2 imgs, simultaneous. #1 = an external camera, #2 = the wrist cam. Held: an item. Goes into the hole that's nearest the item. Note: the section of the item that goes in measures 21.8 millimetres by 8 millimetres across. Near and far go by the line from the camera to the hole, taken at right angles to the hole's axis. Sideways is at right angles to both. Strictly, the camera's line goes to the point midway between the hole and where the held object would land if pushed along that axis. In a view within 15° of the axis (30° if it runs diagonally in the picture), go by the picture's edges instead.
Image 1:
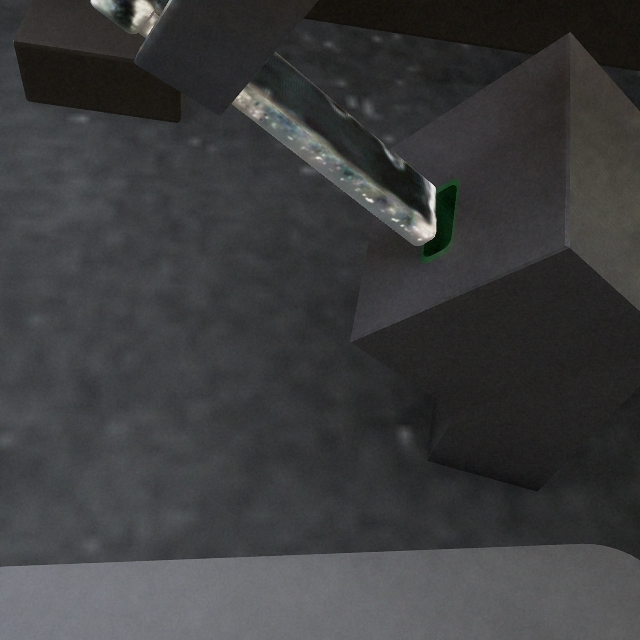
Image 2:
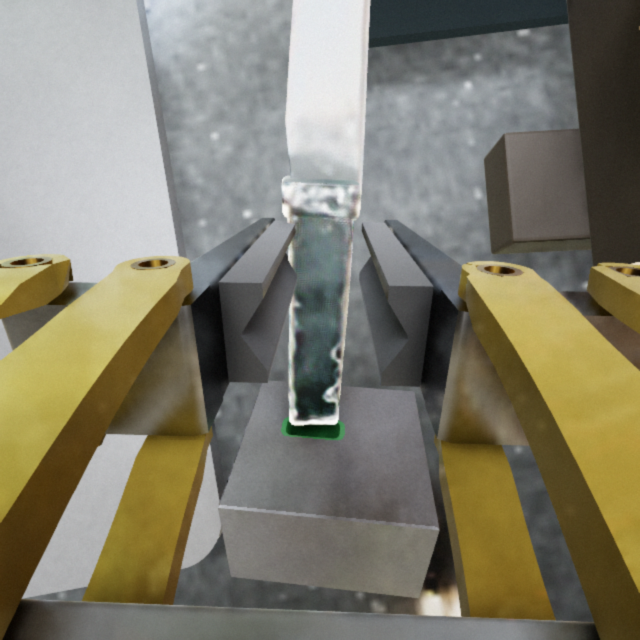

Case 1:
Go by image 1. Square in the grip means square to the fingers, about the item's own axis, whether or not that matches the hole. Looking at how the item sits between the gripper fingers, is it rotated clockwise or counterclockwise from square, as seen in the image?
Counterclockwise
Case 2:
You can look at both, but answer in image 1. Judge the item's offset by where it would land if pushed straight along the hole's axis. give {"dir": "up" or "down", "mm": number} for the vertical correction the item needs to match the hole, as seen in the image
{"dir": "up", "mm": 2}
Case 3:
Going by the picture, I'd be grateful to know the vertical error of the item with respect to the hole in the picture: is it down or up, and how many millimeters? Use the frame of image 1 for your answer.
Down, 2 mm
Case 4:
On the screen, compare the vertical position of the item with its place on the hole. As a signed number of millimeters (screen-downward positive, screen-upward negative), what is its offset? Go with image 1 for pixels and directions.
+2 mm
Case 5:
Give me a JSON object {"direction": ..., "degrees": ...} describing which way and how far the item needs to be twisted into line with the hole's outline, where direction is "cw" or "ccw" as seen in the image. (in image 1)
{"direction": "cw", "degrees": 8}
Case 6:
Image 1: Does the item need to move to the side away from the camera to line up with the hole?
No
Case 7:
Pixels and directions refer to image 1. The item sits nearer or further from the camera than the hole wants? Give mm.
Further, 1 mm.
